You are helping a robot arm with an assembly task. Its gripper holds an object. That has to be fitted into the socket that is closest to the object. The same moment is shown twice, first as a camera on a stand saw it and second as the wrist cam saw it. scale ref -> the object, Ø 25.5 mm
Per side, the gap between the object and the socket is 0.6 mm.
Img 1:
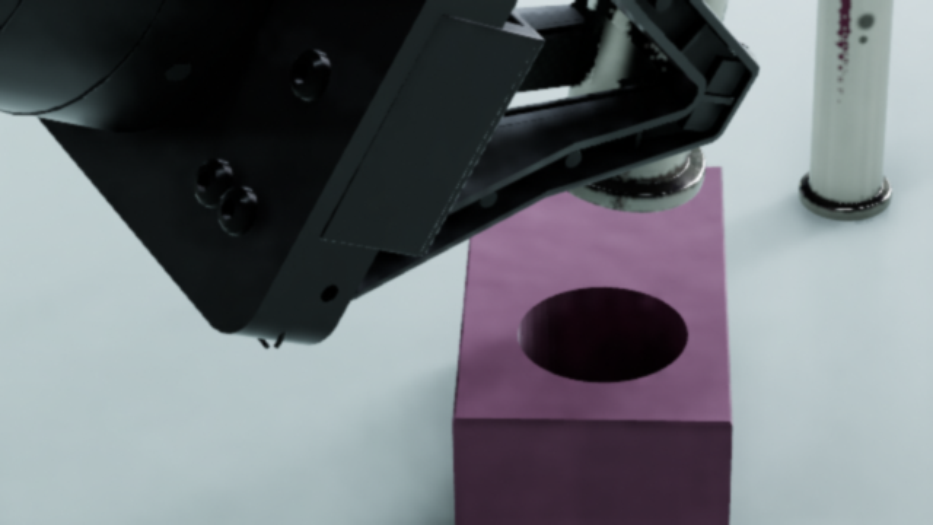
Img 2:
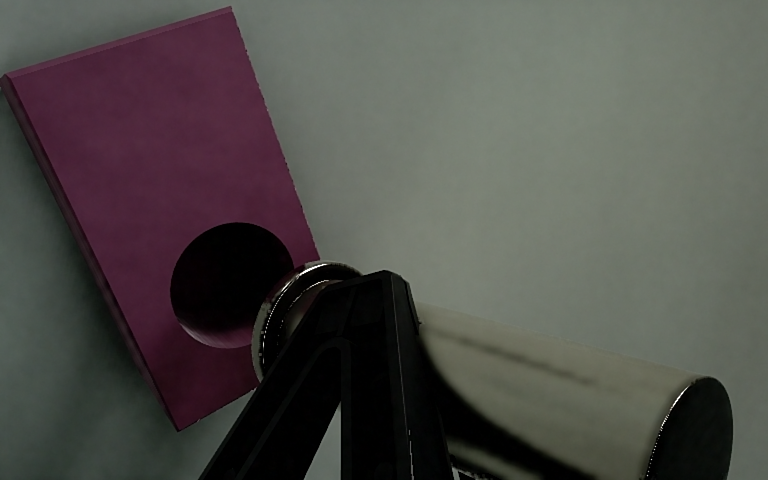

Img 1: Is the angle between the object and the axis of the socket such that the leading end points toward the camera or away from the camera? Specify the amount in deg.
Away, 2°
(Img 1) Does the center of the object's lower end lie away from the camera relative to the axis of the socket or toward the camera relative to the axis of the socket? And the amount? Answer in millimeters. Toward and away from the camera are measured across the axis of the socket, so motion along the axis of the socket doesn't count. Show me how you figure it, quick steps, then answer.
Img 1: leading end at (619, 165), socket at (602, 333)
Img 2: leading end at (315, 333), socket at (235, 286)
Let g be the gap along the axis, d the offset away from img 1's camera, and s the offset to the right in img 1
s ≈ 2.4 mm
In img 1 it looks 25.3 mm out along the axis: 0.83 g + 0.56 d = 25.3
In img 2 it looks 15.6 mm out along the axis: 0.39 g - 0.79 d + 0.47 s = 15.6
Solving: g = 32.1 mm, d = -2.5 mm
Answer: Toward, 2.5 mm
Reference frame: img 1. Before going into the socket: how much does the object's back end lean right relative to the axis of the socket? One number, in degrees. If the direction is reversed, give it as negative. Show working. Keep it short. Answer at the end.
Leading end at (619, 165)
20 mm back along its center line: (645, 53)
If it were straight, that would be at (620, 48)
The difference has a component of 25.5 px right
At about 6.83 px/mm, that's 25.5 / 6.83 = 3.7 mm
Its back end leans asin(3.7 / 20) = 11° that way, so its leading end points left
Answer: +11
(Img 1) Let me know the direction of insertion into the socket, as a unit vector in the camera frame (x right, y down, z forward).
[0.02, 0.84, 0.54]
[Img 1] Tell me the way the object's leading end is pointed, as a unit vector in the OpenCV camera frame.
[-0.16, 0.80, 0.57]
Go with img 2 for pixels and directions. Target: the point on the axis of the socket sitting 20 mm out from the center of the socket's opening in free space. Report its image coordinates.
(271, 310)
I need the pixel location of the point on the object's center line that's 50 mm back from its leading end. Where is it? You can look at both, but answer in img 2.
(568, 427)
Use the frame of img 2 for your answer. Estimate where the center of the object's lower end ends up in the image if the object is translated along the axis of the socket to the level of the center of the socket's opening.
(250, 291)
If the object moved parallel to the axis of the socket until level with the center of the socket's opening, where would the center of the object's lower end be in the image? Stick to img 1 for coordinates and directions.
(618, 342)
